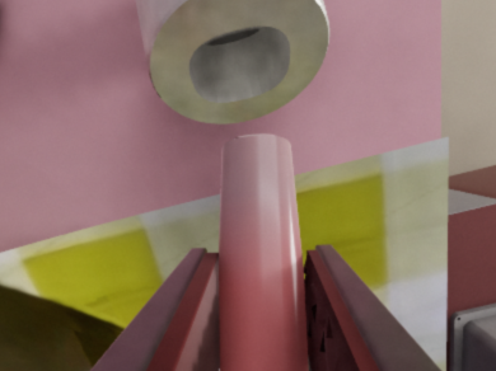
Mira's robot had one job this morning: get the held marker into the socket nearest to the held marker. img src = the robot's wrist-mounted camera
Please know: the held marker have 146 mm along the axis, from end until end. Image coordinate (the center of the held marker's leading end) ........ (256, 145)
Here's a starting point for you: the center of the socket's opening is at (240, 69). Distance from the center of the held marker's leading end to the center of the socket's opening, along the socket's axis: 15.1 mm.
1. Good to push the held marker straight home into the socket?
No. Tilt the held marker's tail end 10° right, pivoting on its leading end. Move the held marker 6 mm towards the camera. Then push it straight in.
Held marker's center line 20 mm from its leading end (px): (259, 228)
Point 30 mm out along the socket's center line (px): (268, 196)
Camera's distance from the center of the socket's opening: 8.5 cm
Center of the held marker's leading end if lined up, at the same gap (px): (254, 131)
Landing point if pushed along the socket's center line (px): (243, 87)
